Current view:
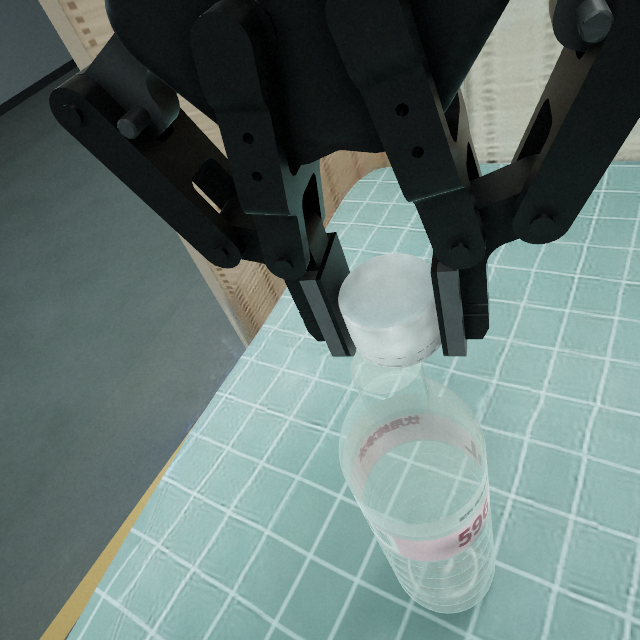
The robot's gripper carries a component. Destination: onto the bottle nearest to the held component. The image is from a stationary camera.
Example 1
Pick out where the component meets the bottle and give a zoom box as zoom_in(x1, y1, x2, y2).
zoom_in(310, 270, 500, 460)
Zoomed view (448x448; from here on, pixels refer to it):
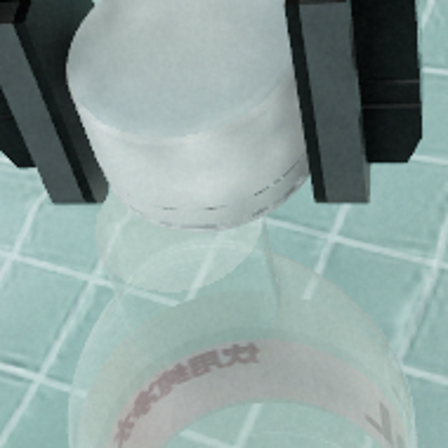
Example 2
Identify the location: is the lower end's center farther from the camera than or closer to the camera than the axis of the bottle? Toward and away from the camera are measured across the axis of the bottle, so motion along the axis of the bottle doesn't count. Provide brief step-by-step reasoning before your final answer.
Lower end at (210, 140), bottle at (177, 221)
Gap along the axis ≈ 18.2 mm
Pushed straight on, it lands at (229, 220)
Its miss has a component of 11.6 px closer to the camera
Scale that way ≈ 5.13 px/mm
Offset = 11.6 / 5.13 = 2.3 mm
Final answer: Closer
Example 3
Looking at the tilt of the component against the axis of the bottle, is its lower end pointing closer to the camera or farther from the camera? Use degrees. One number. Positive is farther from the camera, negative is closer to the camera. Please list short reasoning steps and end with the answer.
Lower end at (210, 140)
20 mm back along its center line: (181, 47)
If it were straight, that would be at (185, 38)
The difference has a component of 7.1 px closer to the camera
At about 5.25 px/mm, that's 7.1 / 5.25 = 1.4 mm
Its upper end leans asin(1.4 / 20) = 4° that way, so its lower end points farther from the camera
Final answer: 4
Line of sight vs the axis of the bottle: 39°
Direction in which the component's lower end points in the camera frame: [0.30, 0.62, 0.73]
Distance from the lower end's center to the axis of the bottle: 8.0 mm
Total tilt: 4°
